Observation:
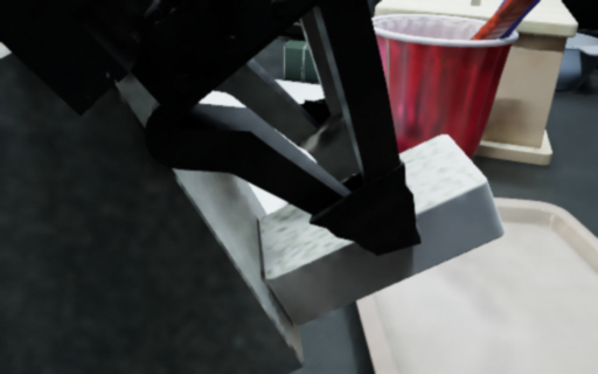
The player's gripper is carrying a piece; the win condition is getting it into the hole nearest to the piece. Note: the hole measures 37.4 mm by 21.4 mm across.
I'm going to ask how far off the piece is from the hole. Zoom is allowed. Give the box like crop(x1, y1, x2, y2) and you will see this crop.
crop(230, 74, 530, 374)
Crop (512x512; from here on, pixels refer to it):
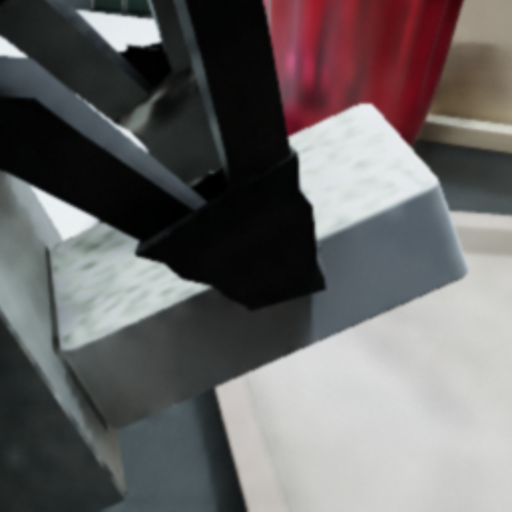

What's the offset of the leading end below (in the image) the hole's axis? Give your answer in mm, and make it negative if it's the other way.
0.6

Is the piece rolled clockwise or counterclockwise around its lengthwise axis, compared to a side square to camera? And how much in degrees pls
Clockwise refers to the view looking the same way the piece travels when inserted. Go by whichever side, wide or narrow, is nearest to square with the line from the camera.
35° counterclockwise

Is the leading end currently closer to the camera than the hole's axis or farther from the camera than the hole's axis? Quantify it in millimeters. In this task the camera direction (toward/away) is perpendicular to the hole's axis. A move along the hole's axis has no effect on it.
0.2 mm closer

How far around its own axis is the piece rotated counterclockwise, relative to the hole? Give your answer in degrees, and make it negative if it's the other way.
2

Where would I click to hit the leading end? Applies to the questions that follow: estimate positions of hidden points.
[77, 335]

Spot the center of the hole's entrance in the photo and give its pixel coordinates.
[74, 333]

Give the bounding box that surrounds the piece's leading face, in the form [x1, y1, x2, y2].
[47, 246, 110, 434]

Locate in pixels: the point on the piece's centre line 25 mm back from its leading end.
[194, 281]

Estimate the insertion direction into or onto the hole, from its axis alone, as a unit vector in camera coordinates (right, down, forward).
[-0.89, 0.44, 0.12]

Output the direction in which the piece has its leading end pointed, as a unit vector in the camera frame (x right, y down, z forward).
[-0.90, 0.43, 0.11]

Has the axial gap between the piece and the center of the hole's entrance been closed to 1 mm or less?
Yes

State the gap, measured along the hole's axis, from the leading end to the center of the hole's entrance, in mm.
0.4

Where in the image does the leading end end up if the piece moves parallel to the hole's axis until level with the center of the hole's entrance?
[75, 335]
